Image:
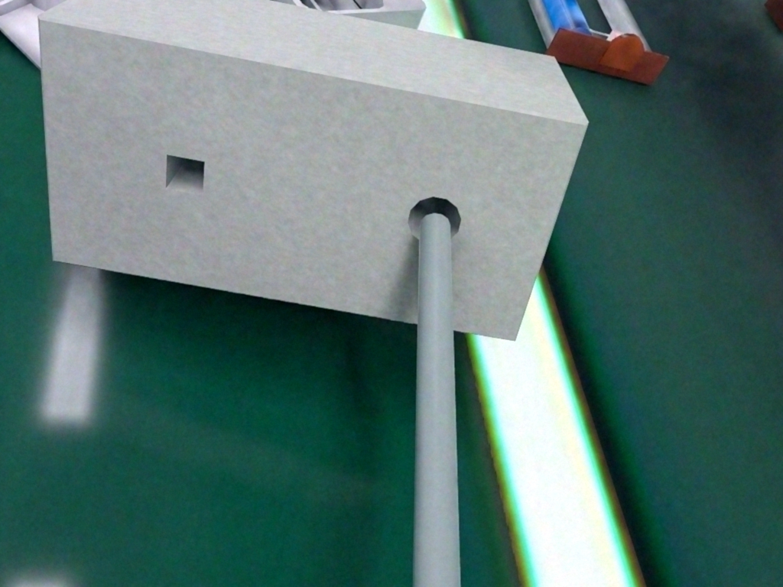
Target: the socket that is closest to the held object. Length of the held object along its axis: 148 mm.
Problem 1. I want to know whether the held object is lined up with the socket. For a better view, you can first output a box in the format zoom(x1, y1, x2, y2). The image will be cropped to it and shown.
zoom(360, 170, 520, 330)
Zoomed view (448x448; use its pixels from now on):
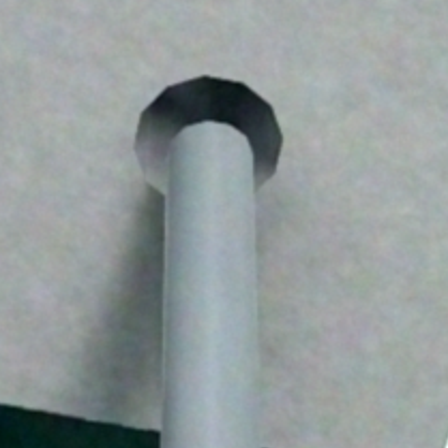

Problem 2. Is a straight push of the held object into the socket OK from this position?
Not yet. Tilt the held object's tail end 11° toward the viewer, pivoting on its leading end. Then push it straight in.
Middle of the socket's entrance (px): (208, 143)
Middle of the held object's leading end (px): (209, 155)
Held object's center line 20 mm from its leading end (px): (210, 322)
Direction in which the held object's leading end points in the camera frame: [0.04, -0.69, 0.73]
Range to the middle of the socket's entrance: 17.7 cm
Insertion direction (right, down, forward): [0.04, -0.53, 0.85]
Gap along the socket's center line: 2 mm
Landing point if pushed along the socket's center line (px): (209, 144)
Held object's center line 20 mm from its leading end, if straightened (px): (211, 279)
